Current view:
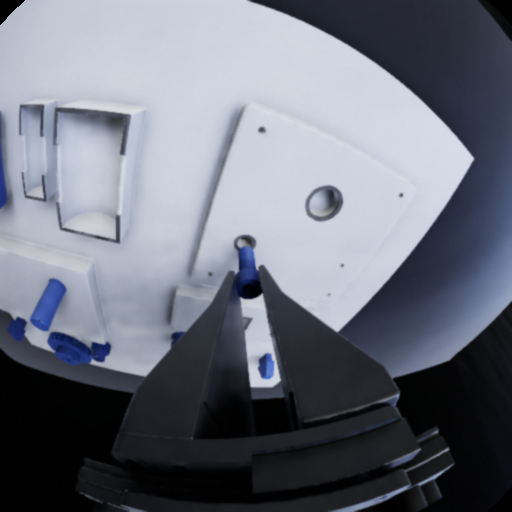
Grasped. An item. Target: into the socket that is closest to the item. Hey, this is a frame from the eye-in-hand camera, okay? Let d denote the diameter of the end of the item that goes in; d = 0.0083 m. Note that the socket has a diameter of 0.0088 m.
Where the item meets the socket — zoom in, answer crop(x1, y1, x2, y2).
crop(200, 200, 300, 300)
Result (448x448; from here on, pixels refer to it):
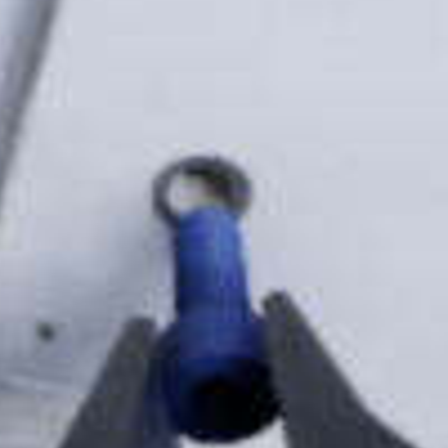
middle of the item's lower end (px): (206, 235)
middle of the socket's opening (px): (202, 196)
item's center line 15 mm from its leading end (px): (213, 316)
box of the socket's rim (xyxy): [167, 168, 236, 223]
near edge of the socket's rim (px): (199, 168)
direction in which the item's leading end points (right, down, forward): [-0.09, -0.60, 0.80]
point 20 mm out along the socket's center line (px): (214, 306)
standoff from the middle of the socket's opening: 8.1 mm
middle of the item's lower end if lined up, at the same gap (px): (206, 237)
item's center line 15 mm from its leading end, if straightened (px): (216, 323)
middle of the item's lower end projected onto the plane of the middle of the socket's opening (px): (201, 193)
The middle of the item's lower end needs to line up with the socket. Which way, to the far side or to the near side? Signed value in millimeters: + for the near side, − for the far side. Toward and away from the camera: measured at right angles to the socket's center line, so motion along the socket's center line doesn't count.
-0.4
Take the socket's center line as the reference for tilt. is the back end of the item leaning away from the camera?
no
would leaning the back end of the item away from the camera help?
yes
